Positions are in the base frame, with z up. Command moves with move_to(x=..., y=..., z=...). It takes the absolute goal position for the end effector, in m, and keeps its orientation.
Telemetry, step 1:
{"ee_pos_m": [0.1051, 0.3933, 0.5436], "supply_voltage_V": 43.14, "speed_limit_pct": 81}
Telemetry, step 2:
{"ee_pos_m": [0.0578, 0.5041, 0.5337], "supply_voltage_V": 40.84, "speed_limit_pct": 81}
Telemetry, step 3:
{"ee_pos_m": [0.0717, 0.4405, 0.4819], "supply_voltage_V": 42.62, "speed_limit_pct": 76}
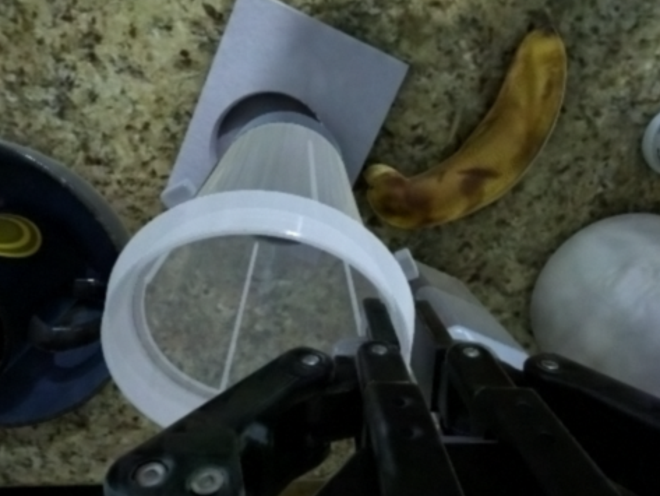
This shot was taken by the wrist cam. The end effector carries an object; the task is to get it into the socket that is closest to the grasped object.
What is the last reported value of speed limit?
76%
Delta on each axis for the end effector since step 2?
[0.0139, -0.0636, -0.0518]
